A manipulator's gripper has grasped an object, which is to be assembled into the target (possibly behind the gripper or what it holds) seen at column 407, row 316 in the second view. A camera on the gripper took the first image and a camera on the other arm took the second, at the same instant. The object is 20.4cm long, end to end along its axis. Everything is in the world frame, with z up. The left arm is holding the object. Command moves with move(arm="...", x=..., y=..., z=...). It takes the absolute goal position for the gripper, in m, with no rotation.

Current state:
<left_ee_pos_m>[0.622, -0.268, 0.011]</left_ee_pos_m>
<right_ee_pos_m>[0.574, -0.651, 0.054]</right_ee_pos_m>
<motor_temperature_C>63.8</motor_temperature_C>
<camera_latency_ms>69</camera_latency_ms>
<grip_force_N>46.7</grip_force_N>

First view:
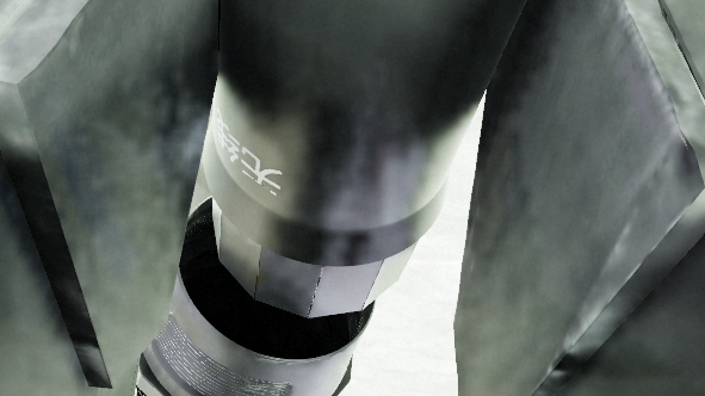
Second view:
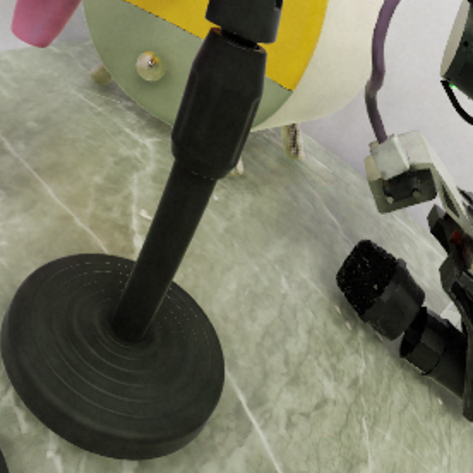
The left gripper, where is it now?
[0.622, -0.268, 0.011]
